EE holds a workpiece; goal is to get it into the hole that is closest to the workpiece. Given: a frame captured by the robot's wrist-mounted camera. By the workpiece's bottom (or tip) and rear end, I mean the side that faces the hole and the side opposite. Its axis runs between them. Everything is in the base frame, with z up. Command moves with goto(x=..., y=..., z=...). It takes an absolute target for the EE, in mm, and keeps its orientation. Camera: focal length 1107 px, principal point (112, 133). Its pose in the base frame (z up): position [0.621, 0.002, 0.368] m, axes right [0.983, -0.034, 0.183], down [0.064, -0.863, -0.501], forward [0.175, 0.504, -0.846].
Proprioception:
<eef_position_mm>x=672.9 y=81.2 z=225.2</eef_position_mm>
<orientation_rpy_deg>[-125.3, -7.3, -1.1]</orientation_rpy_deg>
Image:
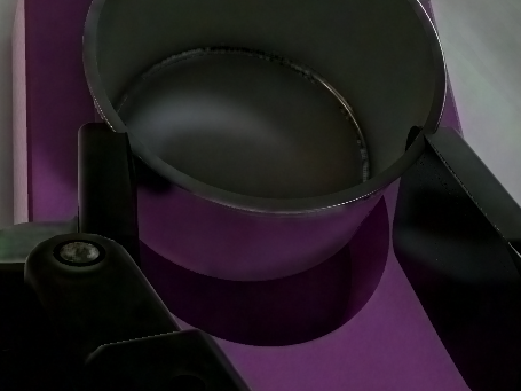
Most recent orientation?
[-125.3, -7.3, -1.1]

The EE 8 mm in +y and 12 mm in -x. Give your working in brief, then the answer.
Now at x=672.9 y=81.2 z=225.2
Move by x=-12.0 y=8.0 z=0.0
x: 672.9 - 12.0 = 660.9
y: 81.2 + 8.0 = 89.2
z: 225.2 + 0.0 = 225.2
Answer: goto(x=660.9, y=89.2, z=225.2)
